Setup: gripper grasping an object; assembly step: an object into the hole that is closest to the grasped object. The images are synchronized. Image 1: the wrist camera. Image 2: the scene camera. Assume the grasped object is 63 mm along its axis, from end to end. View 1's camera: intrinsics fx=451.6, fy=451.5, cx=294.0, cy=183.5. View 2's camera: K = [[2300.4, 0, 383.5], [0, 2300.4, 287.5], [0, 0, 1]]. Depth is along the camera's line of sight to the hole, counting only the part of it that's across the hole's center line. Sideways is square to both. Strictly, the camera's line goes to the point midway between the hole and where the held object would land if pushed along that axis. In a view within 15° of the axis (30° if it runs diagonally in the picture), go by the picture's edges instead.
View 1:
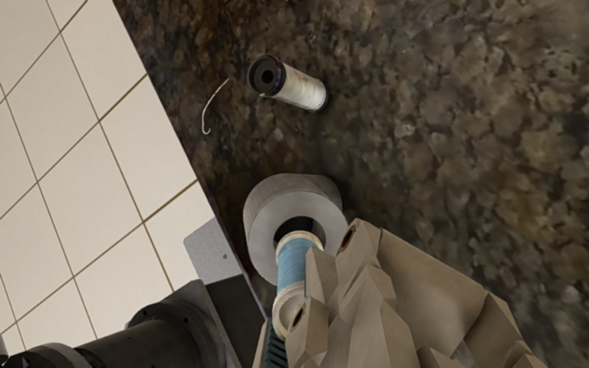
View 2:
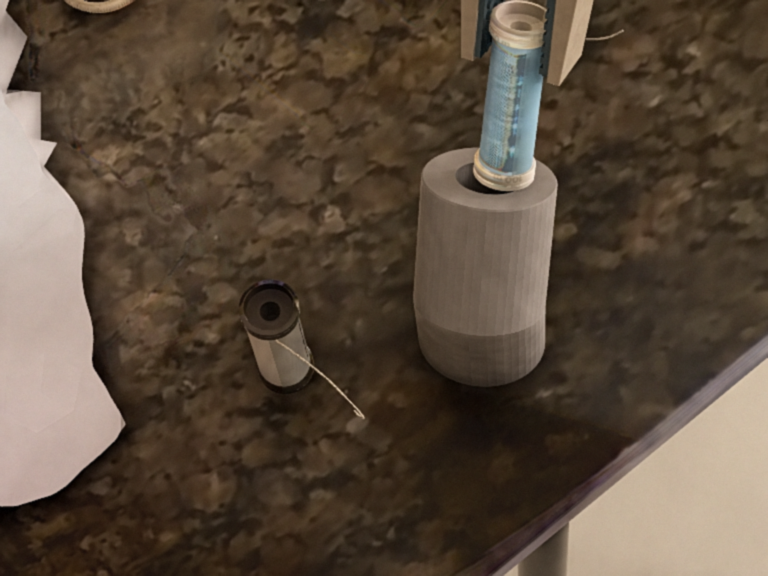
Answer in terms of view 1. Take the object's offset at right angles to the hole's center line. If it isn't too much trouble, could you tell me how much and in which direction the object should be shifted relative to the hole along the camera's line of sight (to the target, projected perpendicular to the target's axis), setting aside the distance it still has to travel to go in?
3.9 mm toward the camera
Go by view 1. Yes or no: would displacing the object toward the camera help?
Yes
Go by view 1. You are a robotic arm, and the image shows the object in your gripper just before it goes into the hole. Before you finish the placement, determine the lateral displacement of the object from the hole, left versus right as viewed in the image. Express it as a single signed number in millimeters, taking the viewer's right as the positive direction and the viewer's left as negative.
-2.3 mm
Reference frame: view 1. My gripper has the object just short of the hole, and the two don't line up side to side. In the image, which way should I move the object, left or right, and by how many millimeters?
Right, 2.3 mm
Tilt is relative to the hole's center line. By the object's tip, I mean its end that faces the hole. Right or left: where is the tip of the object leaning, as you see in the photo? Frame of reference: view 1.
right
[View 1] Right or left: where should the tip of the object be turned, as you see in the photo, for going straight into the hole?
left
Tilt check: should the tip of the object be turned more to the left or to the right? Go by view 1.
left
